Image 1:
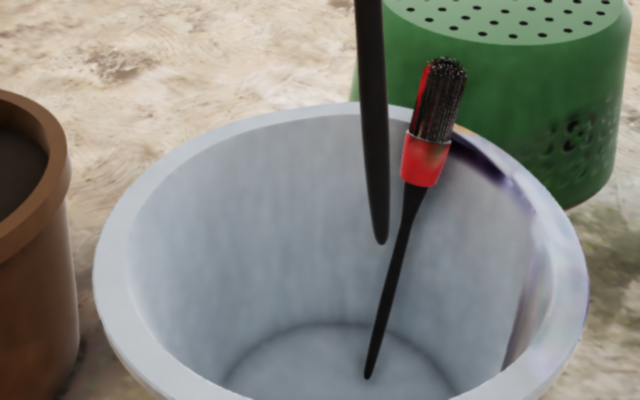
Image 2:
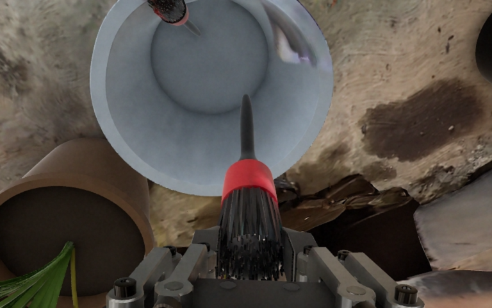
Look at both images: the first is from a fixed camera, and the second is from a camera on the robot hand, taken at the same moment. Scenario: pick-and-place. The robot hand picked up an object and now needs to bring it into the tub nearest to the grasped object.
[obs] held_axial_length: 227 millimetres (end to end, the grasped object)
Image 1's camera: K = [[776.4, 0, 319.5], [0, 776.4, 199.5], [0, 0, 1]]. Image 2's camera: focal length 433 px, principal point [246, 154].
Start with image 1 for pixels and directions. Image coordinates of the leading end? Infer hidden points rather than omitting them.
[381, 241]
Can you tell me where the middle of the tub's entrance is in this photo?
[342, 238]
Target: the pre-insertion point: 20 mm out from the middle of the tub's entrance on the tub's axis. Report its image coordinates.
[343, 205]
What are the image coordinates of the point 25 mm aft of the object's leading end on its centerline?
[379, 195]
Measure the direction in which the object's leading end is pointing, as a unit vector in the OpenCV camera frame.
[0.09, 0.81, 0.58]
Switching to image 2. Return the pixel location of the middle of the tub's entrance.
[215, 92]
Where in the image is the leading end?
[245, 95]
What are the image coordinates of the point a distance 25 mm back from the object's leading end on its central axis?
[246, 106]
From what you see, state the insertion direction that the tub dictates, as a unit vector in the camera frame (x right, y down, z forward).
[-0.11, -0.45, 0.89]
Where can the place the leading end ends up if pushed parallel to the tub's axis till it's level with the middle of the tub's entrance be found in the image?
[243, 89]
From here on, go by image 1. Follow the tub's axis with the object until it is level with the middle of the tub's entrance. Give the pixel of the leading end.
[379, 271]
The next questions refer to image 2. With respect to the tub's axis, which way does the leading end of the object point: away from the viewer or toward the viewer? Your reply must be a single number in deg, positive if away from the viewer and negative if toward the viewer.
-1.5
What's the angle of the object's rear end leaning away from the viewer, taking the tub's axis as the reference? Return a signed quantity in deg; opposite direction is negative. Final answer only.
1.5
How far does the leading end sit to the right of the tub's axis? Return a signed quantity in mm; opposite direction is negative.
27
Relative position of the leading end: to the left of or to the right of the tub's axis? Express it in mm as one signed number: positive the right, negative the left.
27
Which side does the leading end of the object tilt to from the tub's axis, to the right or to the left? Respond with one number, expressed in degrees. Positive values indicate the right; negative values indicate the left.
5.6
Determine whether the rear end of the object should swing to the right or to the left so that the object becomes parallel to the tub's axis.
right
